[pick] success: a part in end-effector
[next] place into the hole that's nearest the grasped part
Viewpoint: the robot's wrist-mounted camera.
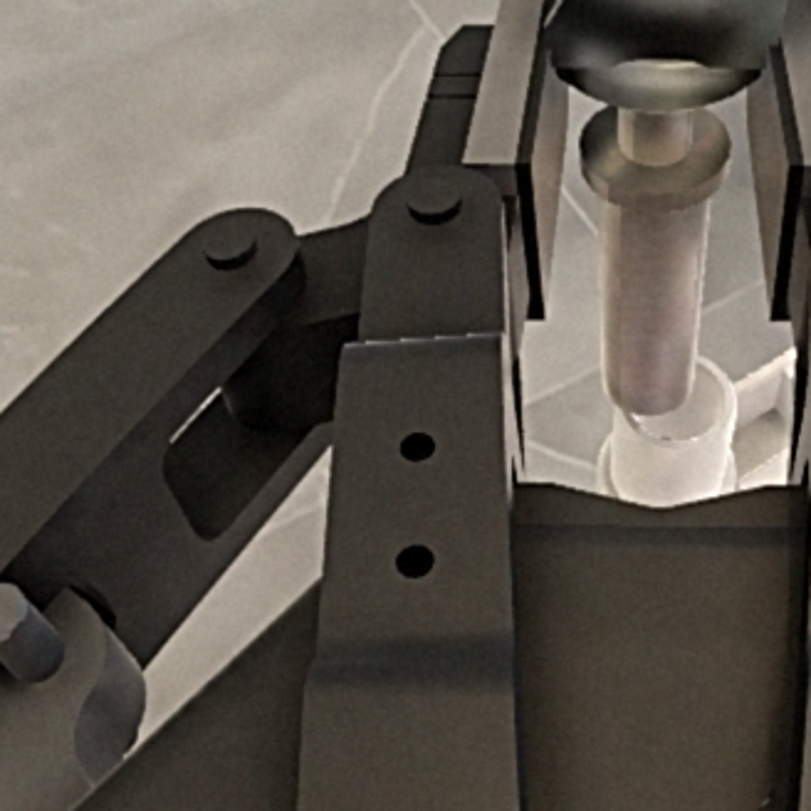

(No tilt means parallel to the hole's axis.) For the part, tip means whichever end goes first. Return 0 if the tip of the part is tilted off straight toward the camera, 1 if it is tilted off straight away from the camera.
0
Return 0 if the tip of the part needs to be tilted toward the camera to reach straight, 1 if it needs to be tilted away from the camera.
1
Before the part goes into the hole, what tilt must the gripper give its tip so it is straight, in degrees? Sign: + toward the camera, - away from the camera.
-4°
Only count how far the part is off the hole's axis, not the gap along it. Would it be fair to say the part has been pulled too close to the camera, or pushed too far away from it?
pulled
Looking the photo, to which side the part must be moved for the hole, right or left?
Right
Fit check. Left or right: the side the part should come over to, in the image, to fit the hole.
Right
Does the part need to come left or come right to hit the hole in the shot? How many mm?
Right, 5.0 mm
